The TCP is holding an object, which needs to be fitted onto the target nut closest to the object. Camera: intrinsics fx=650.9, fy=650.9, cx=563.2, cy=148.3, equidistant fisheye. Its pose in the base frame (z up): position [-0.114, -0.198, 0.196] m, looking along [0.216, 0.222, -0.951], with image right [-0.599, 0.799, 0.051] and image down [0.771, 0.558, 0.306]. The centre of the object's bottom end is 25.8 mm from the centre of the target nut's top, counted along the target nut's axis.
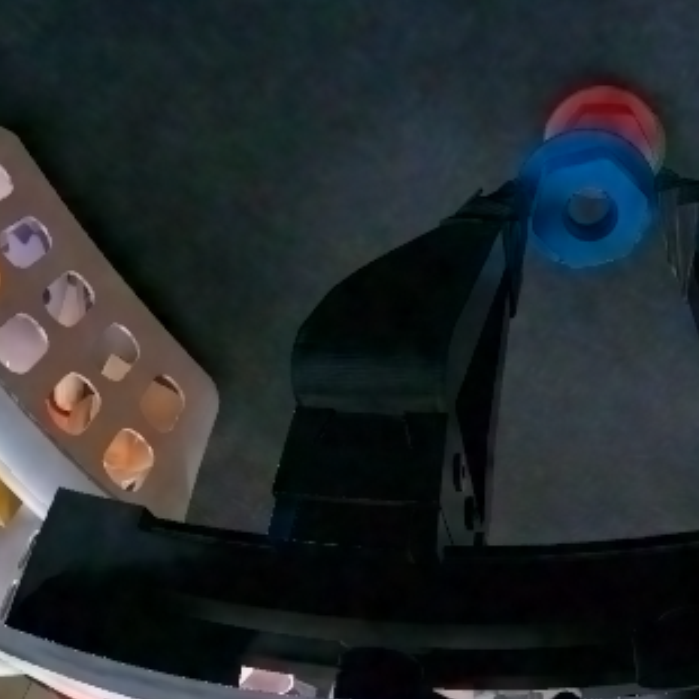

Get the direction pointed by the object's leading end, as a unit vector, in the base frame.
[0.06, 0.04, -1.00]

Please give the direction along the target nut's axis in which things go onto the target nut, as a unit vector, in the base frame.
[0.00, 0.00, -1.00]

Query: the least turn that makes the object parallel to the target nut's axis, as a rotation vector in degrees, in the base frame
[-2, 3, 0]

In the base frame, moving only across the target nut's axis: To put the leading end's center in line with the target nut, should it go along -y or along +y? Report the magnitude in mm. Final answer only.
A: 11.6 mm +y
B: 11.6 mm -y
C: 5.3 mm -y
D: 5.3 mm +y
D

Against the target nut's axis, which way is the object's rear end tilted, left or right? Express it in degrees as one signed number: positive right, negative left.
+1

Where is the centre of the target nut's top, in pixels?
(606, 155)

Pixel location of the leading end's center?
(585, 197)

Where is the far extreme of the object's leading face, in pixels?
(604, 260)

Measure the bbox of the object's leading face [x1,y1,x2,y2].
[513, 127, 656, 263]

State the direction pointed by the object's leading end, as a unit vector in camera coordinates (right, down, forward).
[-0.06, -0.24, 0.97]

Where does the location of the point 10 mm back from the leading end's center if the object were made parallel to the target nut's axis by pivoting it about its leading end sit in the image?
(589, 214)

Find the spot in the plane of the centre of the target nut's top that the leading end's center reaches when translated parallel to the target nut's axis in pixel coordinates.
(577, 162)
